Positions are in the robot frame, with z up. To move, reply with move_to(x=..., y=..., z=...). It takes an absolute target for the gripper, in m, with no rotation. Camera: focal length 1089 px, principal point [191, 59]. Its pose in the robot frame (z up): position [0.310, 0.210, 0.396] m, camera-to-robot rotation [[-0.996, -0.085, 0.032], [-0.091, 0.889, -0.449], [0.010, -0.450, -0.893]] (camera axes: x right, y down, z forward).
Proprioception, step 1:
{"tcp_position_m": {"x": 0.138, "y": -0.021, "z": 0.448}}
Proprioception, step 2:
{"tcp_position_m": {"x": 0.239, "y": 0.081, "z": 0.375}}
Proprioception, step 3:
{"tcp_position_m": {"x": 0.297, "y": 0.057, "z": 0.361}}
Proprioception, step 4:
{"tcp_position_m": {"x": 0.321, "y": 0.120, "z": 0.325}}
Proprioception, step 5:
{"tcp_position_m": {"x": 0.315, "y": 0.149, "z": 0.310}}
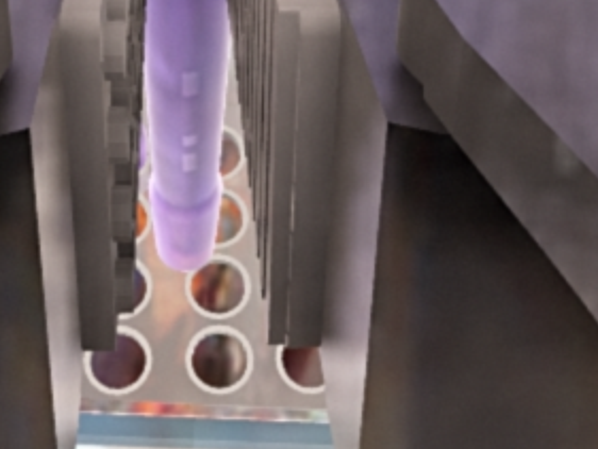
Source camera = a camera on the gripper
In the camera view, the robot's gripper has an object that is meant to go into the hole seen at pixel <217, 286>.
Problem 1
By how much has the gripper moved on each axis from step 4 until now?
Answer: {"x": -0.006, "y": 0.029, "z": -0.015}
